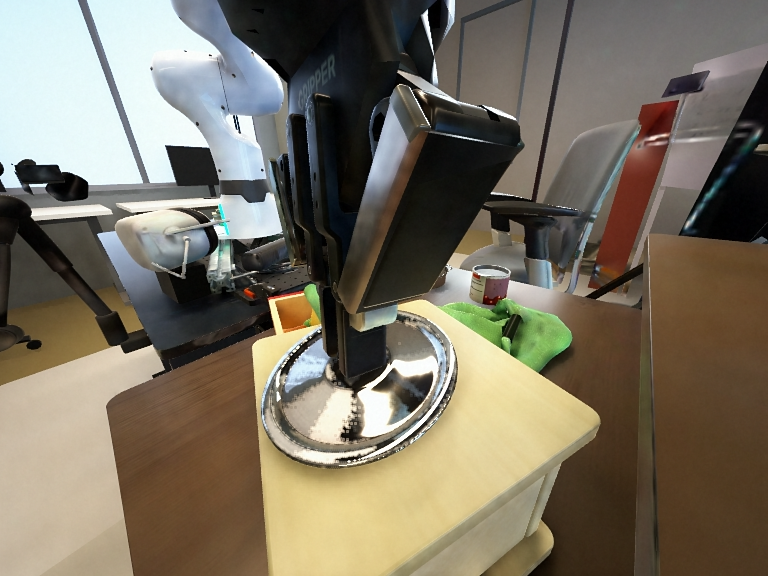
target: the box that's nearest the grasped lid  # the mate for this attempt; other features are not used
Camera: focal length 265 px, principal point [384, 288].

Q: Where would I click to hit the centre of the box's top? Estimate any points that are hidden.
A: [393, 371]
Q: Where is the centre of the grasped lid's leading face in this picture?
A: [359, 367]
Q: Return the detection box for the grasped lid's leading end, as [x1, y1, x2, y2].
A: [262, 312, 457, 470]
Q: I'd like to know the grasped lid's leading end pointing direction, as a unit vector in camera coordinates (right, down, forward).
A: [0.20, 0.86, 0.47]
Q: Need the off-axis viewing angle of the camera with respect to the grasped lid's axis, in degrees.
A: 47 degrees
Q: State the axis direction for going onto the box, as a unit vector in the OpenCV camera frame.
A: [0.02, 0.92, 0.39]
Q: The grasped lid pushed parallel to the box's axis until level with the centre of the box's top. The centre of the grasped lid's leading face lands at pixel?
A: [360, 388]
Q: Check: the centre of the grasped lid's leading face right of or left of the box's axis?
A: Left
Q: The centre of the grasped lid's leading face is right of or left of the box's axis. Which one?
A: Left
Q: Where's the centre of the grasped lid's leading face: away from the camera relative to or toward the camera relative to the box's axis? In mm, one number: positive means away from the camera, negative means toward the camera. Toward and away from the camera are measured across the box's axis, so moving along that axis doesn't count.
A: -12.7
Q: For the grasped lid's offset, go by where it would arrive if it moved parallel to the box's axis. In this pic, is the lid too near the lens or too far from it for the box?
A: Too near
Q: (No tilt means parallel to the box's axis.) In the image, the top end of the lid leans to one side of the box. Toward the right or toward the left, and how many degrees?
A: Toward the left, 11°
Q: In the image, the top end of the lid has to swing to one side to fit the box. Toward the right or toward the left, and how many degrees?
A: Toward the right, 11°
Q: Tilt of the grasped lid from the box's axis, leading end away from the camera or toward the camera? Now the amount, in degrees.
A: Away, 5 degrees
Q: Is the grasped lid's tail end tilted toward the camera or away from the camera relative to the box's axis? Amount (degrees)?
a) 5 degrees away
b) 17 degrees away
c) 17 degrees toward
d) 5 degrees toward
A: d
